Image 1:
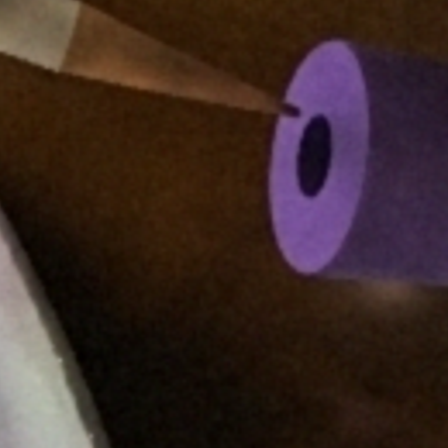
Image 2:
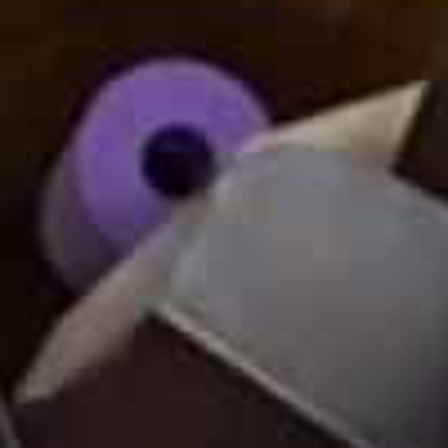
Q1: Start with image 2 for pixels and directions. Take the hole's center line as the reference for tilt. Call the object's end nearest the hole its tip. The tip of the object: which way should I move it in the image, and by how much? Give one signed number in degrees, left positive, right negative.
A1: -6°
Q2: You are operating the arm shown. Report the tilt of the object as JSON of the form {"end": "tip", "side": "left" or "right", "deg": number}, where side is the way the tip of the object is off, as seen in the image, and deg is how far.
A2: {"end": "tip", "side": "left", "deg": 6}
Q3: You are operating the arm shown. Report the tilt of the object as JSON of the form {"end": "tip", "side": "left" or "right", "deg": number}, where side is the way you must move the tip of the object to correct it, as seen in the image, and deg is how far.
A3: {"end": "tip", "side": "right", "deg": 6}
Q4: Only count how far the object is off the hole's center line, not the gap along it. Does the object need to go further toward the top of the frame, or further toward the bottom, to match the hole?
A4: Further toward the top
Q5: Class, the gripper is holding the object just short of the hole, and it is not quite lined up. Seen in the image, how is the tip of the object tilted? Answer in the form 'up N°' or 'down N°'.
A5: up 5°
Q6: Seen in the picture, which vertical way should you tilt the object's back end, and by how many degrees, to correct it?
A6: Up, 5°
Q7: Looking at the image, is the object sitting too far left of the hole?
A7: No
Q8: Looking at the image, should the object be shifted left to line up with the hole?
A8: Yes
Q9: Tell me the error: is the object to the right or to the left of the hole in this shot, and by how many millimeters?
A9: To the right, 2.4 millimeters
